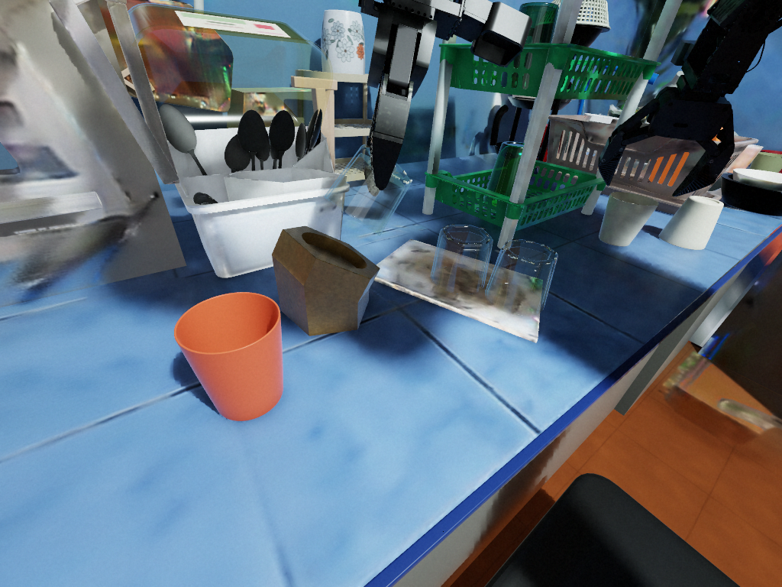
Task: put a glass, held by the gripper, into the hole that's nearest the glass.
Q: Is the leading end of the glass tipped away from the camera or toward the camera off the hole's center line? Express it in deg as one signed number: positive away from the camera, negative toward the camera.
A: -10
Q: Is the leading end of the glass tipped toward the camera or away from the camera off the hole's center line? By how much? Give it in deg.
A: toward, 10°
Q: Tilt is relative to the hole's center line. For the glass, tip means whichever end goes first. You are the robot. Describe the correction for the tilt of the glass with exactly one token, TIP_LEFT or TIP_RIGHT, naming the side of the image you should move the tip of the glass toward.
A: TIP_RIGHT
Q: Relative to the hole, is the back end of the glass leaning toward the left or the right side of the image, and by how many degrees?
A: Toward the right side, 7 degrees
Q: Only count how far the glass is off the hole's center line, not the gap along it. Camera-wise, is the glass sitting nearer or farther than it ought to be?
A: farther
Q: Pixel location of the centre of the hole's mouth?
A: x=335, y=250
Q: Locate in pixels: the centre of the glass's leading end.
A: x=352, y=216
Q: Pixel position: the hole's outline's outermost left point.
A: x=302, y=233
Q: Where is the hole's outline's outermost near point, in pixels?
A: x=331, y=259
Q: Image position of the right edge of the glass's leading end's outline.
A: x=379, y=236
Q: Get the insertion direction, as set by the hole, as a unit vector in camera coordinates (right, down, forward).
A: [-0.48, 0.83, 0.29]
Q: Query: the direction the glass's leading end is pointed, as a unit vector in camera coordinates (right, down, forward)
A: [-0.57, 0.82, 0.09]
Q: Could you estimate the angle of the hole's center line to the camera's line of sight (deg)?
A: 75°
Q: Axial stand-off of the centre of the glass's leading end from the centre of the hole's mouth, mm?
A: 39.1 mm
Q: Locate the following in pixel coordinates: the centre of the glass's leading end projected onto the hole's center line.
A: x=350, y=218
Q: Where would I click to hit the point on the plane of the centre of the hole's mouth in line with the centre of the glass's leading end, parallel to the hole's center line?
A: x=337, y=247
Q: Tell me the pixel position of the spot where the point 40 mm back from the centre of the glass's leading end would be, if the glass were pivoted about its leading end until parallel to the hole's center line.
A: x=368, y=183
